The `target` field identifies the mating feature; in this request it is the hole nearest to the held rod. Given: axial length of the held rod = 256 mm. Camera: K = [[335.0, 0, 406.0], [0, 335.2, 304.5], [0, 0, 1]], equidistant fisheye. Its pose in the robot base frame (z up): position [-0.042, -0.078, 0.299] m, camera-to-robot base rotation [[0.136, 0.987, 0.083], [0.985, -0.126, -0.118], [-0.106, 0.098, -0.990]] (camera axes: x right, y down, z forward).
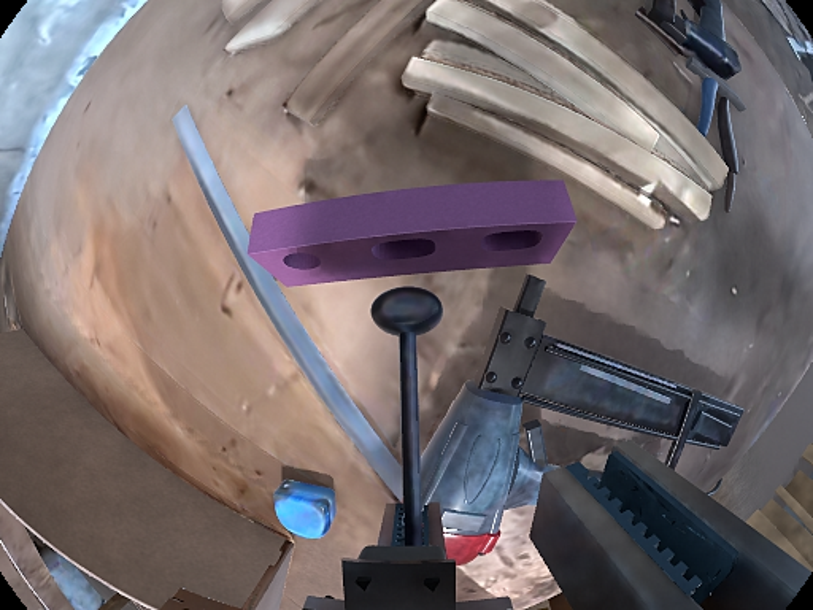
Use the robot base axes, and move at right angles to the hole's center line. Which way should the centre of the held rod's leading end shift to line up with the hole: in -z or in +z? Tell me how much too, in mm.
Can't tell exactly from this view: probably between 13.0 mm -z and 3.0 mm -z. A closer look or another angle would help.
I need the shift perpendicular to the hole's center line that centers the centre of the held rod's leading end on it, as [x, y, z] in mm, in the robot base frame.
[4.9, -1.7, -11.7]
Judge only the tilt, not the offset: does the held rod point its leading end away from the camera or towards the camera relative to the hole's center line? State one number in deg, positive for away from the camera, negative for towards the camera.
4
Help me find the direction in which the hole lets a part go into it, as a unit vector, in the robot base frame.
[-0.92, 0.03, -0.39]
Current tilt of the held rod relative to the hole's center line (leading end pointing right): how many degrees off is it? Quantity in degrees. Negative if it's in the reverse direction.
1
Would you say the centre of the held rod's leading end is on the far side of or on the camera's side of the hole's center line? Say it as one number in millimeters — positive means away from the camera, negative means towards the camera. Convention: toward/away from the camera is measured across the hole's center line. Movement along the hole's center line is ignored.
-12.8
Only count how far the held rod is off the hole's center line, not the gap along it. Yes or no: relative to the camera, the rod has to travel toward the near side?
No
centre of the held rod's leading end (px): x=405, y=290
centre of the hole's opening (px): x=403, y=249
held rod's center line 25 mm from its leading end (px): x=407, y=333
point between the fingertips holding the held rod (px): x=413, y=520
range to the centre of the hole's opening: 21.2 cm
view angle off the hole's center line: 63°
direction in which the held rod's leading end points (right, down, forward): [-0.02, -0.93, 0.37]
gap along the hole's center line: 32.0 mm
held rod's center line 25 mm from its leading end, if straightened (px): x=408, y=333
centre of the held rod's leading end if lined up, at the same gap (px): x=406, y=297
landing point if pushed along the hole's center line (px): x=403, y=240
